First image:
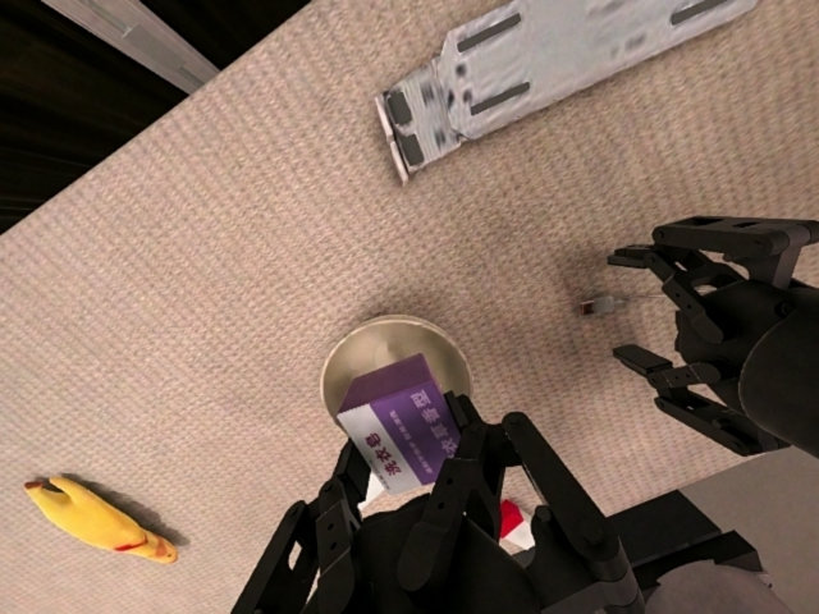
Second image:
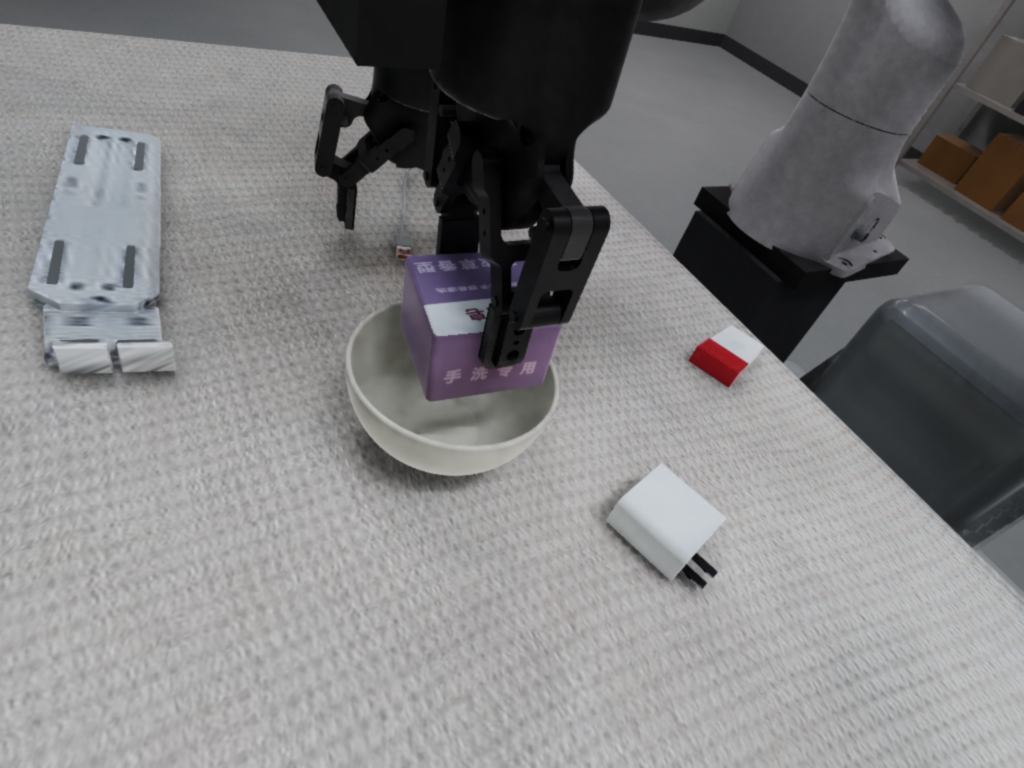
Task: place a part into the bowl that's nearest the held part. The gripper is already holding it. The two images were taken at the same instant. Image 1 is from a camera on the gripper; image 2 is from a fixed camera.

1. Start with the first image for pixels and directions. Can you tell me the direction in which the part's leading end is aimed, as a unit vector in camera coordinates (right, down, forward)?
[0.02, -0.27, 0.96]

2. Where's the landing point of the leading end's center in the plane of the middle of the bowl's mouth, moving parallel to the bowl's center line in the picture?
[406, 399]

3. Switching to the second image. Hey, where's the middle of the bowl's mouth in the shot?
[456, 364]

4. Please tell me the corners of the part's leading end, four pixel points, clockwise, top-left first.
[395, 326], [506, 316], [546, 385], [427, 404]

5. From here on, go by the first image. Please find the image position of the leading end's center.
[406, 400]

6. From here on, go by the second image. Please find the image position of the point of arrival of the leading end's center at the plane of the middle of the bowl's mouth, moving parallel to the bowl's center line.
[470, 358]

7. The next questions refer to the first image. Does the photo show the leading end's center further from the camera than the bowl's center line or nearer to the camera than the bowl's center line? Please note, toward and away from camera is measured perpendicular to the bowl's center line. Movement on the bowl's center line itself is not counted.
Further

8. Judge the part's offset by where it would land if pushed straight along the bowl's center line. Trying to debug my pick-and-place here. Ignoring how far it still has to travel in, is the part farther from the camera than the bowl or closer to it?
Farther

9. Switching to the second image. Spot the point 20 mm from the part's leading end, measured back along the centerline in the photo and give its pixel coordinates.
[478, 330]

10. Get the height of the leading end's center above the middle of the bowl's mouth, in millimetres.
1.6

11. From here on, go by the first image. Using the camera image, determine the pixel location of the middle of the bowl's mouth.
[396, 392]

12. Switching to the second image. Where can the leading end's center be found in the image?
[470, 356]

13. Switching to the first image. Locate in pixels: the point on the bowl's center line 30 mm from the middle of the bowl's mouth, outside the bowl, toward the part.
[395, 418]

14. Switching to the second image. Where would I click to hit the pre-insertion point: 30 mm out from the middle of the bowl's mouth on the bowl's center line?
[467, 323]

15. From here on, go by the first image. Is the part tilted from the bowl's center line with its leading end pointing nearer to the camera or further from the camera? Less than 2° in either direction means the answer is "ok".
ok

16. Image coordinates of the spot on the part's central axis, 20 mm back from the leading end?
[405, 418]

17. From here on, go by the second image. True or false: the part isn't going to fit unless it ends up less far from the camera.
True

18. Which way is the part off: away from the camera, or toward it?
away
